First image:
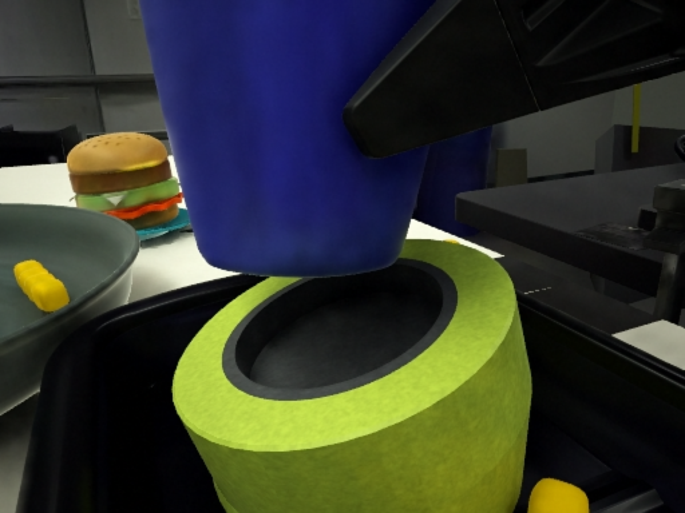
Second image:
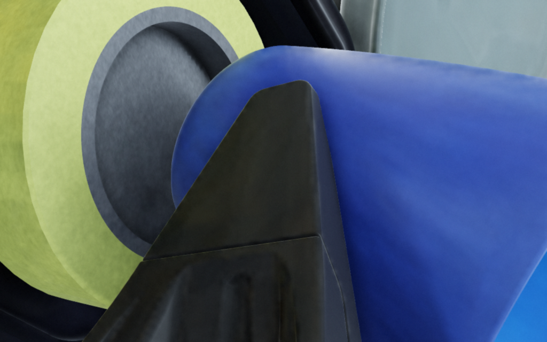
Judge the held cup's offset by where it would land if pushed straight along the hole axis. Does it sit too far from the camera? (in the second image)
Yes.
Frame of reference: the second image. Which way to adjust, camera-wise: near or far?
Near.
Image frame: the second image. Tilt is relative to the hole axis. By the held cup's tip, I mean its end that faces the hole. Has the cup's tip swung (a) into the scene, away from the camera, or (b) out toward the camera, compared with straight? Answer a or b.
a
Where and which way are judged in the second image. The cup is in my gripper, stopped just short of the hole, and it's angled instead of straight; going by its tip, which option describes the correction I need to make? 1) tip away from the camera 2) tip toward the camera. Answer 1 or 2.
2
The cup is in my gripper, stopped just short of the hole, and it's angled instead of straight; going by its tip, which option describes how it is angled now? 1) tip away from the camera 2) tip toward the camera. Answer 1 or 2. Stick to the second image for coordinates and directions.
1
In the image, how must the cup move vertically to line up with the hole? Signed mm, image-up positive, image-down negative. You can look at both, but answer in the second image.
+2 mm
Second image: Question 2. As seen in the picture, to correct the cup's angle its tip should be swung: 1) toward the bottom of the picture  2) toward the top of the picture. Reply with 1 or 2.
1
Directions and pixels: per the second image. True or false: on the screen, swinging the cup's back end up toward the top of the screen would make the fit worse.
False
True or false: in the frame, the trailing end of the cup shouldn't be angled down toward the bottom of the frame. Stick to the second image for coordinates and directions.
True
